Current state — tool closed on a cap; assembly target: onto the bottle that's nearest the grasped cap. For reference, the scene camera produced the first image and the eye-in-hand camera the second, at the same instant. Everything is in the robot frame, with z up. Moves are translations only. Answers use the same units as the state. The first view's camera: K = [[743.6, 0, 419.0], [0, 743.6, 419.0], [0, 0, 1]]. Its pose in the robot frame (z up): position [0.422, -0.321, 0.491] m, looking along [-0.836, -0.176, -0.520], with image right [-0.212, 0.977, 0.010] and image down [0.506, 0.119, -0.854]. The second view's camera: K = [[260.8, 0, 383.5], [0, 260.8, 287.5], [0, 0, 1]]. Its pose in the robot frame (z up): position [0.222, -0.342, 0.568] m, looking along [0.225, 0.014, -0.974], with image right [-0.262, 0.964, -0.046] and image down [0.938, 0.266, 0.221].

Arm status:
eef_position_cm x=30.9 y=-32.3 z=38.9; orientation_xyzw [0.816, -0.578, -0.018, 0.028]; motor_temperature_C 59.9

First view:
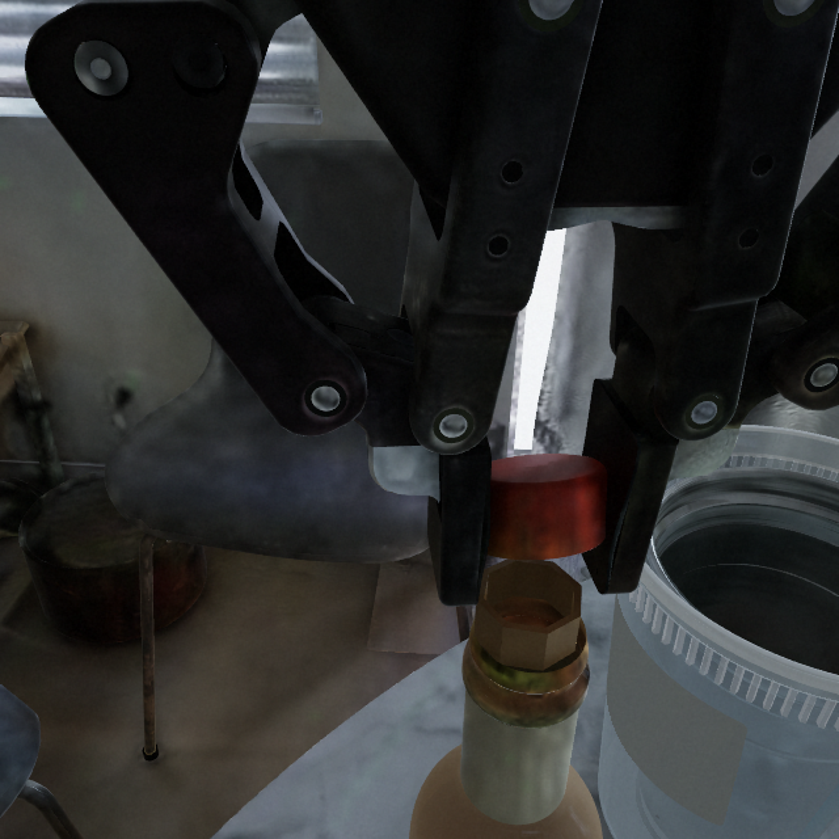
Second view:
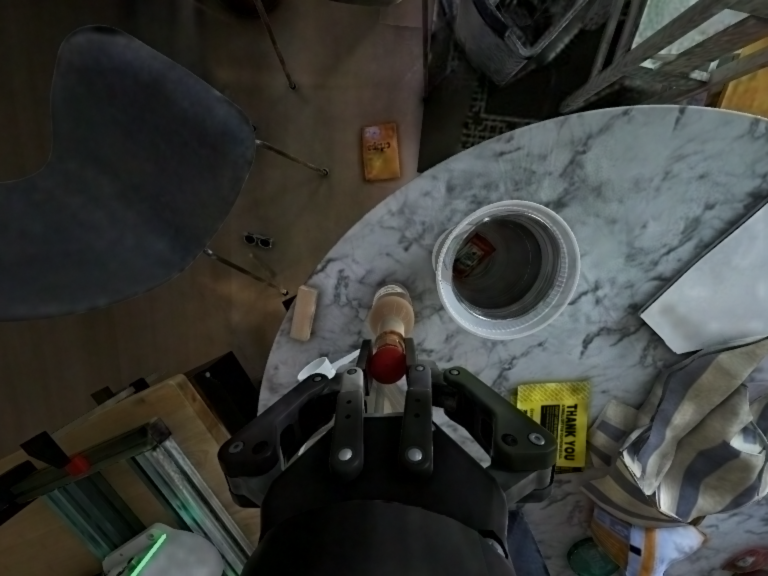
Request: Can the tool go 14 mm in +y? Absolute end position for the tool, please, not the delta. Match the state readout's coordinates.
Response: x=30.9 y=-30.9 z=38.9
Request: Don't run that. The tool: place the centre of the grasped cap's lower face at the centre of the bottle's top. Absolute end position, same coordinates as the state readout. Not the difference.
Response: x=31.0 y=-32.3 z=37.6
